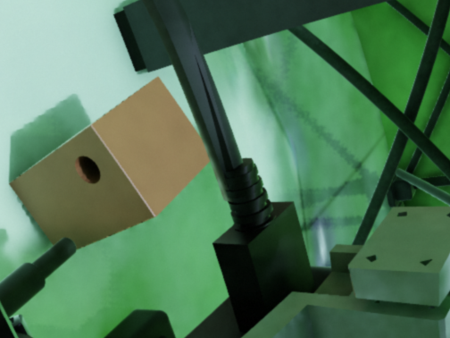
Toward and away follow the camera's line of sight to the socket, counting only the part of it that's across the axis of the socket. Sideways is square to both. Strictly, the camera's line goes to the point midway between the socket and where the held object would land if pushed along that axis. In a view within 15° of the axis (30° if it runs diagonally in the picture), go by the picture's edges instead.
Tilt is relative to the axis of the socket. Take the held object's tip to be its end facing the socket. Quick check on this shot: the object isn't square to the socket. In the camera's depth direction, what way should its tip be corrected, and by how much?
Toward the camera, 6.3°
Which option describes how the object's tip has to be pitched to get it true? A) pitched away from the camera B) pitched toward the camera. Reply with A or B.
B
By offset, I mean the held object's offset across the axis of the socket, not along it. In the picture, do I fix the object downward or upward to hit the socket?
Fix it upward in the picture.
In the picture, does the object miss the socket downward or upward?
It misses downward in the picture.
